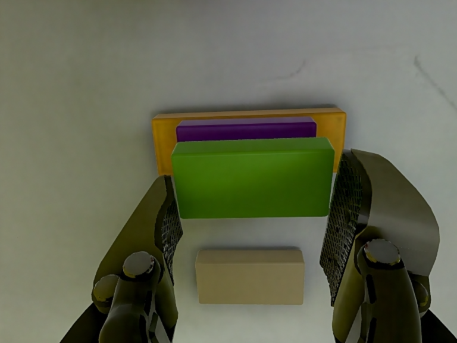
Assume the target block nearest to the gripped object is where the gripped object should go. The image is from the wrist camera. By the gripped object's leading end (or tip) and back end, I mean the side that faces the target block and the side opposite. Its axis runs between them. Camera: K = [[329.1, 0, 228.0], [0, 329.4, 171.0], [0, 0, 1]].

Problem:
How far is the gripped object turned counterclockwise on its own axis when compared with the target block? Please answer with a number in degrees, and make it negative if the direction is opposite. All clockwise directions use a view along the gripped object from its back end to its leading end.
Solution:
0
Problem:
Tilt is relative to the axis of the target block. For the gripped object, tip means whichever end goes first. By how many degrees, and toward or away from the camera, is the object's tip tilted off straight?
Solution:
7 degrees, toward the camera.
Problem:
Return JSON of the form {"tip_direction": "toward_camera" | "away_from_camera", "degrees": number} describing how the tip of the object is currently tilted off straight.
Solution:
{"tip_direction": "toward_camera", "degrees": 7}
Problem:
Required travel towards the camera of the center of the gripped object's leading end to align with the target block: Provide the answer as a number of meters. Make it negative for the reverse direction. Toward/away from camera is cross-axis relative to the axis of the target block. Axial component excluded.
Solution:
0.0032
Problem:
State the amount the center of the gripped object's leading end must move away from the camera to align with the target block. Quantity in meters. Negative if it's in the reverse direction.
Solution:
-0.0032
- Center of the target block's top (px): (245, 157)
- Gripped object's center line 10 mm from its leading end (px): (252, 183)
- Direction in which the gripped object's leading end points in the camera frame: [0.05, -0.47, 0.88]
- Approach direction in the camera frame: [0.06, -0.37, 0.93]
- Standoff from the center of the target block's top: 0.0082 m
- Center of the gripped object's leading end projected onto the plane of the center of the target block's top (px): (251, 164)
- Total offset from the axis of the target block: 0.0041 m
